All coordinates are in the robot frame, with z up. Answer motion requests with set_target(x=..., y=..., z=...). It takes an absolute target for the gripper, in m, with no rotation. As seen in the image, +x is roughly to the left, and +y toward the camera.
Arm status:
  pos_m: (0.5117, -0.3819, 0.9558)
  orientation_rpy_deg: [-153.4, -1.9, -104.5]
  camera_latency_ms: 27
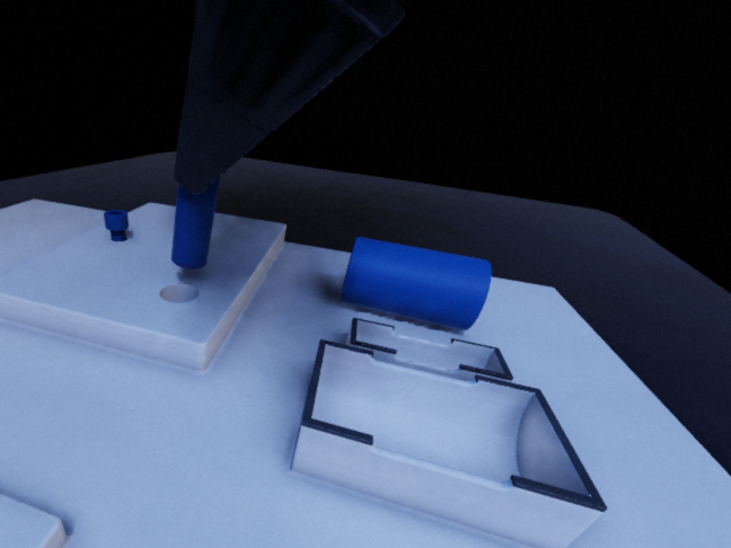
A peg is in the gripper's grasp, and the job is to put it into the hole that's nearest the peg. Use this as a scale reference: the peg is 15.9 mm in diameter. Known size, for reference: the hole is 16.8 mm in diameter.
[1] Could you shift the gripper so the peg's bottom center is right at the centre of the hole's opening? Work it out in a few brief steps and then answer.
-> Now at (0.5117, -0.3819, 0.9558)
Move by (0.0039, 0.0101, -0.0107)
x: 0.5117 + 0.0039 = 0.5156
y: -0.3819 + 0.0101 = -0.3718
z: 0.9558 - 0.0107 = 0.9451
Answer: set_target(x=0.5156, y=-0.3718, z=0.9451)

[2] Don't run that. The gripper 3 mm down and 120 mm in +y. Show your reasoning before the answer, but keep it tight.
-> Now at (0.5117, -0.3819, 0.9558)
Move by (0.0000, 0.1200, -0.0030)
x: 0.5117 + 0.0000 = 0.5117
y: -0.3819 + 0.1200 = -0.2619
z: 0.9558 - 0.0030 = 0.9528
Answer: set_target(x=0.5117, y=-0.2619, z=0.9528)
